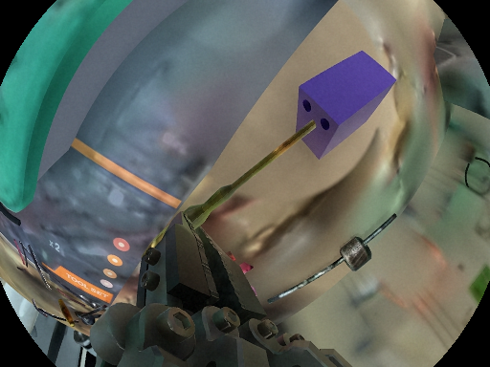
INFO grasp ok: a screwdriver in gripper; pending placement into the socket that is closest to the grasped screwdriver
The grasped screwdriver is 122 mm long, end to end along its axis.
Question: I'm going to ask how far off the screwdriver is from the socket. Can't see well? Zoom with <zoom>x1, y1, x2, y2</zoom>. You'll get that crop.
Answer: <zoom>250, 70, 350, 170</zoom>
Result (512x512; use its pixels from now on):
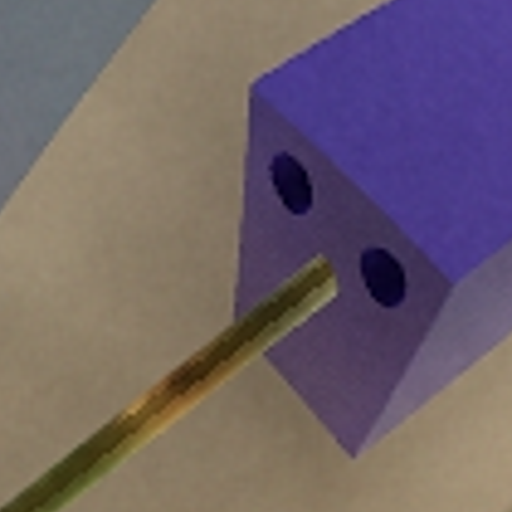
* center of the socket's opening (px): (382, 277)
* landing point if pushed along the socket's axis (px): (355, 254)
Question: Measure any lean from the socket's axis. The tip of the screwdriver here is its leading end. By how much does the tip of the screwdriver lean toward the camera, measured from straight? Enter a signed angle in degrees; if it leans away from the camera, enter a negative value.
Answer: 6.7°
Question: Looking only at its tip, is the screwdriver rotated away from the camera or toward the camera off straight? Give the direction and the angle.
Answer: Toward the camera, 6.7°
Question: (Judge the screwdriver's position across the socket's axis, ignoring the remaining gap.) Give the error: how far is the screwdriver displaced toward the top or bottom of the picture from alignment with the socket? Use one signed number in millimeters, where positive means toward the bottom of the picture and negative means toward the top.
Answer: -3.0 mm
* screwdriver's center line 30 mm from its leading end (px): (60, 482)
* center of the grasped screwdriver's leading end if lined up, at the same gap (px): (355, 297)
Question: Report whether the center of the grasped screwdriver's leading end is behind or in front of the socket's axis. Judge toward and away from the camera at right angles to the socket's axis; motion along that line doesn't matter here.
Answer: behind
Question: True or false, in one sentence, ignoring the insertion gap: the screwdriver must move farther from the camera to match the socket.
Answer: False, it must not move farther from the camera.
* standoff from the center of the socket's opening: 3.3 mm
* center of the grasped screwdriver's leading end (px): (328, 274)
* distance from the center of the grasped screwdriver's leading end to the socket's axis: 3.4 mm
